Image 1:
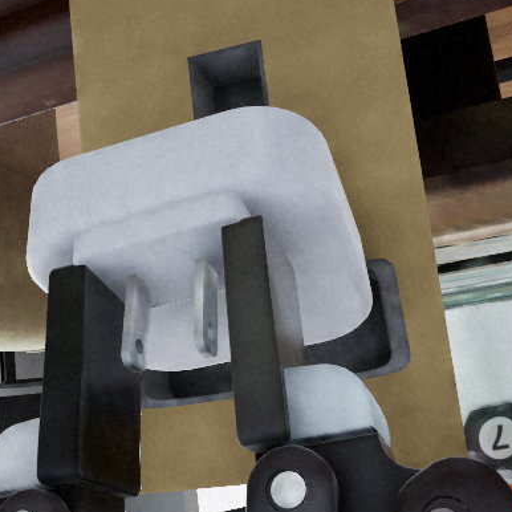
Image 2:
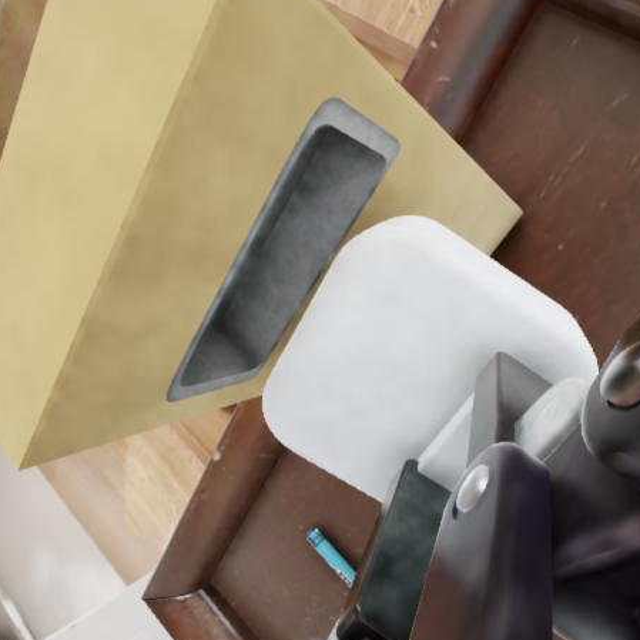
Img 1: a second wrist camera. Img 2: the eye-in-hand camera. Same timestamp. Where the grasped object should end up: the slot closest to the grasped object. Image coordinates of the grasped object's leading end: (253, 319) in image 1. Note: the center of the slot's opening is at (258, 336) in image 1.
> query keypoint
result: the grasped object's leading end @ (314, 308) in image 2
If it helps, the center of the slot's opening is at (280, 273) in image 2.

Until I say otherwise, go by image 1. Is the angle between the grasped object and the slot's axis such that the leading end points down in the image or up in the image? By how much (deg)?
18.9° down
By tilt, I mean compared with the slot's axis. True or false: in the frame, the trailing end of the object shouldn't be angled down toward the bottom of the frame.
False
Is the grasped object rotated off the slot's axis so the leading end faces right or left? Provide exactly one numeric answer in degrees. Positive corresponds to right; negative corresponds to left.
4.7
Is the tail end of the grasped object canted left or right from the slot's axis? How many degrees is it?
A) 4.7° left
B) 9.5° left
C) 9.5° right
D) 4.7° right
A
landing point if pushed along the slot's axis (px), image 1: (263, 323)
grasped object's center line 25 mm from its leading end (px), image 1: (216, 271)
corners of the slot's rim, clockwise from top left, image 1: (136, 305), (377, 265), (393, 372), (145, 403)
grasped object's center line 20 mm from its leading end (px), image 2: (389, 358)
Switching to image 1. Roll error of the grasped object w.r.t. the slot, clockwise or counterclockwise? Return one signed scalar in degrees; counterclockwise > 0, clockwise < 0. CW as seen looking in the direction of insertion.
2.5
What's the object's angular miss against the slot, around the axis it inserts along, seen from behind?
2.5 degrees counterclockwise
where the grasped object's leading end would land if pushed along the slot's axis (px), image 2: (286, 280)
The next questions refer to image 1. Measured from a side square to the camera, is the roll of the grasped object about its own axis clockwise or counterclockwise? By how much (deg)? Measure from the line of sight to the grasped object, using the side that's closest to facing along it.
29.7° clockwise
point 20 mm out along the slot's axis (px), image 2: (341, 333)
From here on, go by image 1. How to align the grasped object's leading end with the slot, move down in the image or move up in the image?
down
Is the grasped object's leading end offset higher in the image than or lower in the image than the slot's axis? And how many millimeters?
3.5 mm higher
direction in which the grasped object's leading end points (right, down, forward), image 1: [0.32, 0.43, 0.84]
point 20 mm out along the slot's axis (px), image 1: (236, 330)
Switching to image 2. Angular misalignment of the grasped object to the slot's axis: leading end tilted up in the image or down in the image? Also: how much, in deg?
10.7° down
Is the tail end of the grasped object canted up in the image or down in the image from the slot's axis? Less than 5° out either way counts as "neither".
up
